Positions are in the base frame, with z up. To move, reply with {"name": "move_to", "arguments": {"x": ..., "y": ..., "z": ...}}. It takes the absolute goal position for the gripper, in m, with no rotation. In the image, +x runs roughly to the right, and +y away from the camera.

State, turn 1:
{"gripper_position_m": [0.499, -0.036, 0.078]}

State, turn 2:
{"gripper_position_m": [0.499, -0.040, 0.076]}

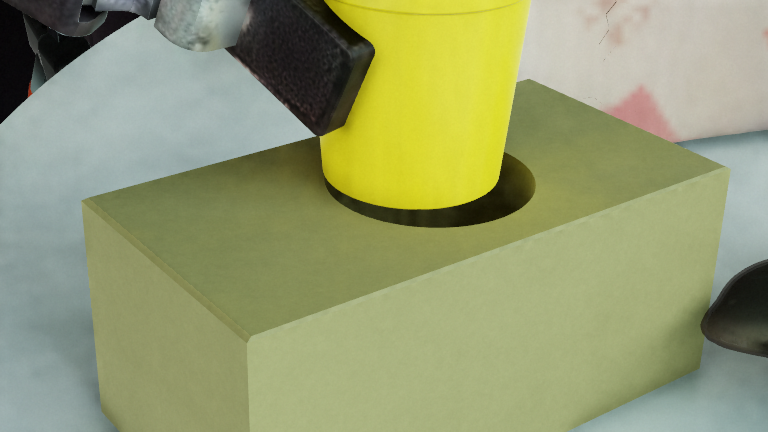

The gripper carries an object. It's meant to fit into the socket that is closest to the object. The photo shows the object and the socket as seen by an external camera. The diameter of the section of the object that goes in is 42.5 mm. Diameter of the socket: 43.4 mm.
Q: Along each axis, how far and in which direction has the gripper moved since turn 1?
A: [0.000, -0.004, -0.002]

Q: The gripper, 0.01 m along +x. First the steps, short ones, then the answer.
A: Now at [0.499, -0.040, 0.076]
Move by [0.010, 0.000, 0.000]
x: 0.499 + 0.010 = 0.509
y: -0.040 + 0.000 = -0.040
z: 0.076 + 0.000 = 0.076
Answer: {"name": "move_to", "arguments": {"x": 0.509, "y": -0.040, "z": 0.076}}

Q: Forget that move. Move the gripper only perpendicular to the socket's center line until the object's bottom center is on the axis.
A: {"name": "move_to", "arguments": {"x": 0.503, "y": -0.043, "z": 0.076}}
